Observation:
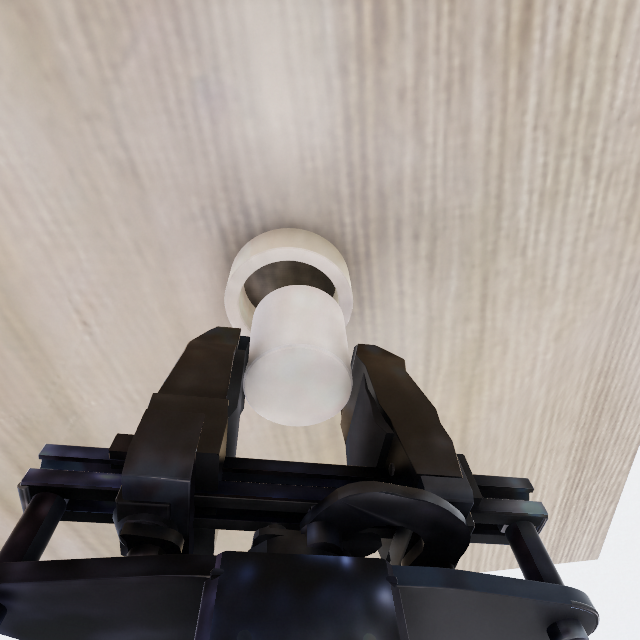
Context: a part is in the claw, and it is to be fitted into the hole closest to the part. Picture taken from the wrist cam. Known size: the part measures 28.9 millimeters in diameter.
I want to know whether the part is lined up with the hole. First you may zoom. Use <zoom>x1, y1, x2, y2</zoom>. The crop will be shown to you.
<zoom>210, 230, 440, 460</zoom>
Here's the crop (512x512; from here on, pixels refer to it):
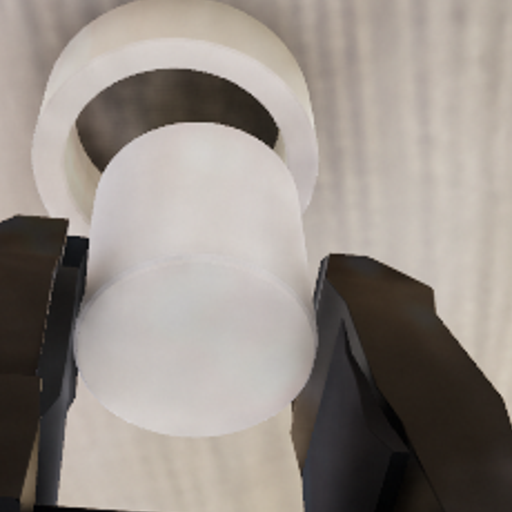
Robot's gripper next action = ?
Move the part 3 mm left and 4 mm toward the camera. Then push it straight in.
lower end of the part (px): (197, 210)
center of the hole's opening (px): (176, 170)
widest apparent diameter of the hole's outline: 224 px
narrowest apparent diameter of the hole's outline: 188 px
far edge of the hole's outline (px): (174, 259)
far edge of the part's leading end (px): (194, 290)
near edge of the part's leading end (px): (199, 121)
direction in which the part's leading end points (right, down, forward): [-0.03, -0.55, 0.83]
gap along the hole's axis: 4 mm
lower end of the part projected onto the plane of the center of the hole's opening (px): (197, 193)
